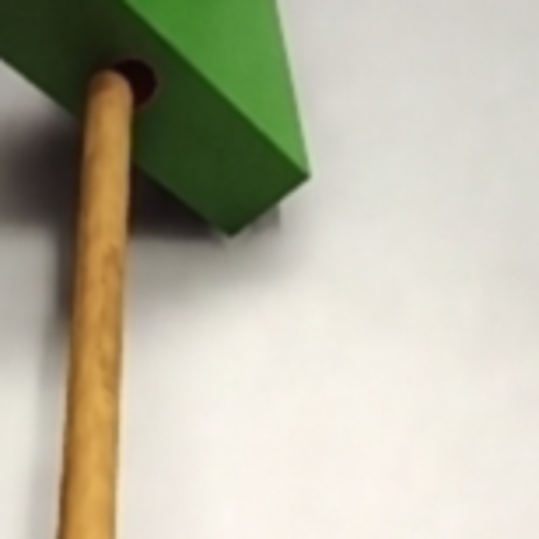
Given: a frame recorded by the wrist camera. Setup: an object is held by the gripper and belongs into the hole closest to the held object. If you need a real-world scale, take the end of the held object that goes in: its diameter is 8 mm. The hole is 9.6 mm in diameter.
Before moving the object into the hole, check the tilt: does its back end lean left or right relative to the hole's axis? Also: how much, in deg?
7.4° left
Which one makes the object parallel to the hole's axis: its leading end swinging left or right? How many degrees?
7.4° left
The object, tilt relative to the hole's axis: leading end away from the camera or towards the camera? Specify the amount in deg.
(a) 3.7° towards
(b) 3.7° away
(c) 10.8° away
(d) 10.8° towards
c
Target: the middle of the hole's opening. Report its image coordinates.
(130, 84)
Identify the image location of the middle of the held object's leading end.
(109, 90)
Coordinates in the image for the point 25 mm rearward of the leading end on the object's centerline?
(104, 187)
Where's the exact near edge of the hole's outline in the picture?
(126, 59)
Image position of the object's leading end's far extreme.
(112, 112)
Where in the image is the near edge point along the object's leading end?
(106, 66)
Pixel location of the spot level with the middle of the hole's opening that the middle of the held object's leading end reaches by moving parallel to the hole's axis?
(108, 83)
